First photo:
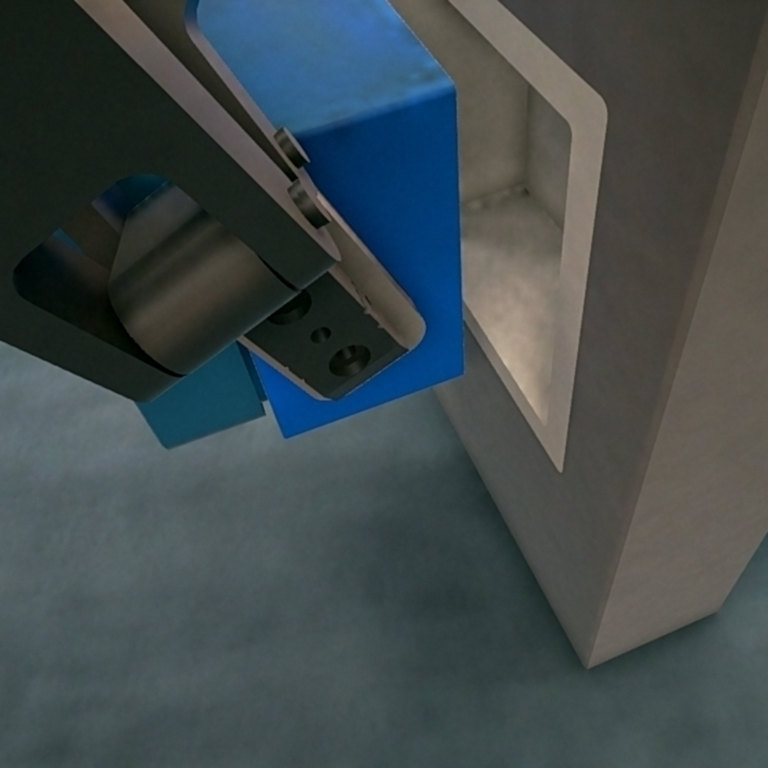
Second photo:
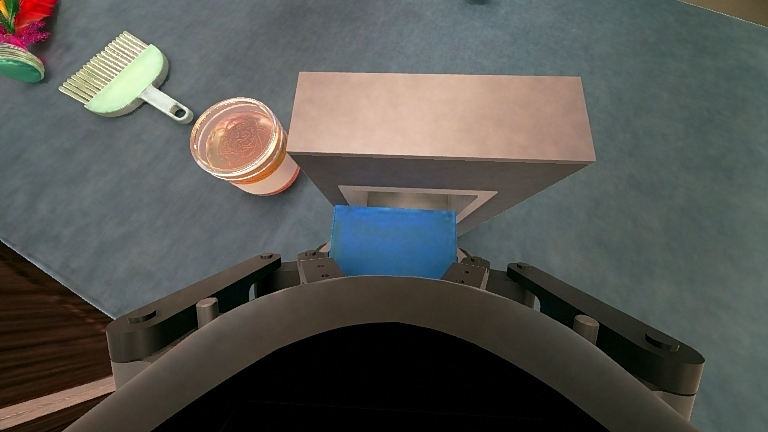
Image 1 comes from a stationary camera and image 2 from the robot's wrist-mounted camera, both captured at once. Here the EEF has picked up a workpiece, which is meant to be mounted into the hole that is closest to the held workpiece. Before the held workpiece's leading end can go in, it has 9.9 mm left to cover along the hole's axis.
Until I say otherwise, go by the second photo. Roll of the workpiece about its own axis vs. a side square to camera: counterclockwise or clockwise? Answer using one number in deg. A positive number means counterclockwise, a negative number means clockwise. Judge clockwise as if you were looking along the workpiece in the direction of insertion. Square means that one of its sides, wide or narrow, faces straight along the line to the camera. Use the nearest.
-1
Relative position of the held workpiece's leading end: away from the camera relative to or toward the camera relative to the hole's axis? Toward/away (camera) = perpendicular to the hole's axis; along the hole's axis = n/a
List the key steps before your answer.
The second photo: leading end at [393, 222], hole at [410, 209]
The first photo: leading end at [394, 155], hole at [467, 192]
Let g be the gap along the axis, d the offset away from the second photo's camera, and s the offset to the right in the second photo
s ≈ -10.7 mm
In the second photo it looks 8.0 mm out along the axis: 0.96 g + 0.27 d + 0.01 s = 8.0
In the first photo it looks -10.7 mm across the axis (down is positive): 0.78 d + 0.63 s = -10.7
Solving: g = 9.9 mm, d = -5.1 mm
=> Toward
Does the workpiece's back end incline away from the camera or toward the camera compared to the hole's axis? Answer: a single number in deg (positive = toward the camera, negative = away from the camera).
1
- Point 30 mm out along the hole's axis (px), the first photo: [314, 245]
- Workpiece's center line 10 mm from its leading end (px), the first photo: [343, 171]
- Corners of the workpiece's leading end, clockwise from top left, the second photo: [334, 204], [456, 211], [433, 233], [352, 229]
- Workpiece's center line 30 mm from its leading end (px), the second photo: [391, 270]
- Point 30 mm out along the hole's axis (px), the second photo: [409, 255]
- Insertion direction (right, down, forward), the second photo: [0.05, -0.97, 0.24]
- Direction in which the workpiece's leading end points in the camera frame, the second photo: [0.06, -0.96, 0.26]
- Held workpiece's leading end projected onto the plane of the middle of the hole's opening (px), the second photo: [394, 207]
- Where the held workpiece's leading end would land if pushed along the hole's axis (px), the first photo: [442, 139]
